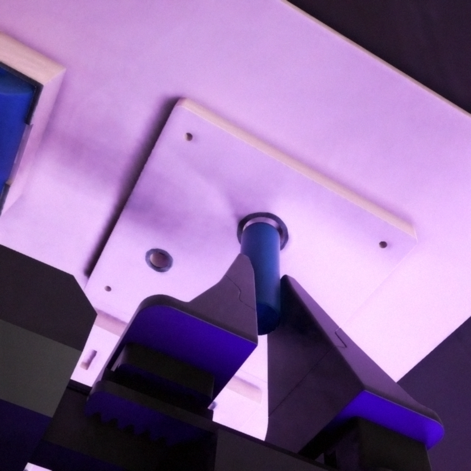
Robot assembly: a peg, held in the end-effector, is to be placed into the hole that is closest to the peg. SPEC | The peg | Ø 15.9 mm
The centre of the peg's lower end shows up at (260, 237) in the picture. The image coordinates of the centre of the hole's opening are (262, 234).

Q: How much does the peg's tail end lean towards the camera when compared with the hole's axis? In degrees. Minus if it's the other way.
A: 0
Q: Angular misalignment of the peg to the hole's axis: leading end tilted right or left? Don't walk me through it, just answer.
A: left
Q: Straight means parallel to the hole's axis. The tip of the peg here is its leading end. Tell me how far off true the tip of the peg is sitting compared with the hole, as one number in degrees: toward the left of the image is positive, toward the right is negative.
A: 5°
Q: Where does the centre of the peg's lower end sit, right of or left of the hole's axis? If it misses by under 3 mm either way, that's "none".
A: none
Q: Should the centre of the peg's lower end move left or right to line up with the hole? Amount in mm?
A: 0.6 mm right
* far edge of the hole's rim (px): (259, 251)
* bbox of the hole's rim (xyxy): [242, 217, 283, 251]
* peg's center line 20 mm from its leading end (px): (259, 266)
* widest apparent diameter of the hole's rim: 41 px
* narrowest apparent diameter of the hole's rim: 34 px
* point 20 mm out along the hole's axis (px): (257, 262)
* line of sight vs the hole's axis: 33°
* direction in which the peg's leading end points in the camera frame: [0.06, -0.56, 0.83]
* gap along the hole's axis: 3.1 mm
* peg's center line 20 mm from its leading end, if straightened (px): (255, 266)
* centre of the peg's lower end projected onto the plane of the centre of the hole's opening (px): (261, 233)
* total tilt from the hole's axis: 5°
